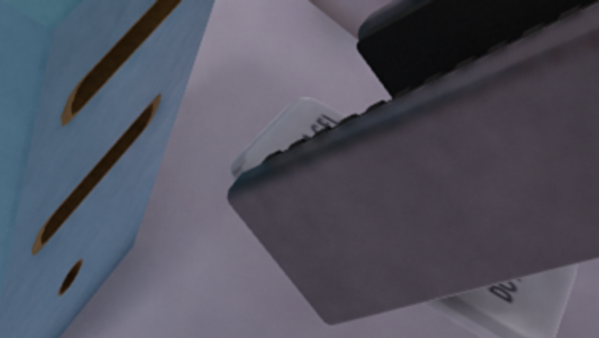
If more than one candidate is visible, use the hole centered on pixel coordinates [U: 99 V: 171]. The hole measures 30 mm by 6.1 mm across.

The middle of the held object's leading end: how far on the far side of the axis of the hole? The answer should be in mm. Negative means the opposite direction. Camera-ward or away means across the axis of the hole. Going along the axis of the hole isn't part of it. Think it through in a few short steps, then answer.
Leading end at x=260, y=132, hole at x=99, y=171
Gap along the axis ≈ 17.7 mm
Pushed straight in, it lands at x=146, y=64
Its miss has a component of 13.0 px to the near side
Scale that way ≈ 1.7 px/mm
Offset = 13.0 / 1.7 = 7.6 mm
Answer: -7.6
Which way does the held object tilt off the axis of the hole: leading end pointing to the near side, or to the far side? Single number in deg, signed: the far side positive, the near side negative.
0
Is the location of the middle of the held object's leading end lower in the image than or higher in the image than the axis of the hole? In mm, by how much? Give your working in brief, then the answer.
Leading end at x=260, y=132, hole at x=99, y=171
Gap along the axis ≈ 17.7 mm
Pushed straight in, it lands at x=146, y=64
Its miss has a component of 116.0 px toward the top of the picture
Scale that way ≈ 7.41 px/mm
Offset = 116.0 / 7.41 = 15.7 mm
Answer: 15.7 mm higher
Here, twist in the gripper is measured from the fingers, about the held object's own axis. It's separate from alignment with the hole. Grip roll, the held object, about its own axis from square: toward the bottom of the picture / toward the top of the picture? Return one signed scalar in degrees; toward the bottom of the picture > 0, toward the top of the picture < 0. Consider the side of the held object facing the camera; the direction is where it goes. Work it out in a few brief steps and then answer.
Across its leading end, its midline runs from x=253, y=145 to x=266, y=119
Square in the fingers, that would run from x=255, y=143 to x=264, y=121
So it's rolled about 18° toward the top of the picture
Answer: -18
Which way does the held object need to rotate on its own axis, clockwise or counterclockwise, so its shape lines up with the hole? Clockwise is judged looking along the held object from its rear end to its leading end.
Counterclockwise
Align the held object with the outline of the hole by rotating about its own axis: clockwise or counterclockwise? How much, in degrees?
19 deg counterclockwise
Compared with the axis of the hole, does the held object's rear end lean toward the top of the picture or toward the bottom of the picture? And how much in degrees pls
1 deg up
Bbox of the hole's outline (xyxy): [40, 103, 152, 244]
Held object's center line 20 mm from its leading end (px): x=392, y=209
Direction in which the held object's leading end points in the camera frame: [-0.85, -0.52, 0.11]
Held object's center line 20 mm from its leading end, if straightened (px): x=391, y=211
